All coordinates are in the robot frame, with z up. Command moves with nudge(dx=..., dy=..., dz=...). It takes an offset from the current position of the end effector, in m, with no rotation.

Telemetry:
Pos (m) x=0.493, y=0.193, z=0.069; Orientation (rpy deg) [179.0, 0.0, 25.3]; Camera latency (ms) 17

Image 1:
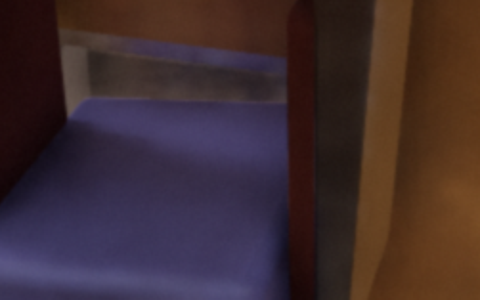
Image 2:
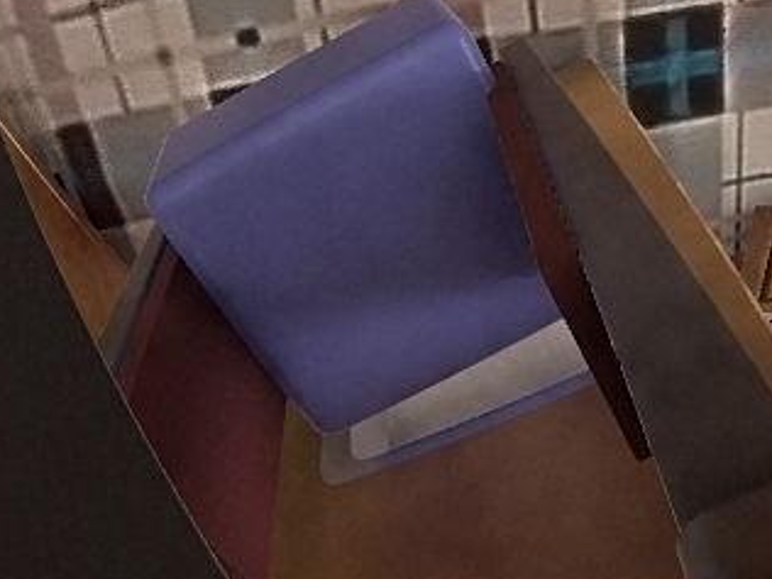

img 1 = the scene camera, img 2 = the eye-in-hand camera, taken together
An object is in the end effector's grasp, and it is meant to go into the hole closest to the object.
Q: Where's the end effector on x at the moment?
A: 0.493 m
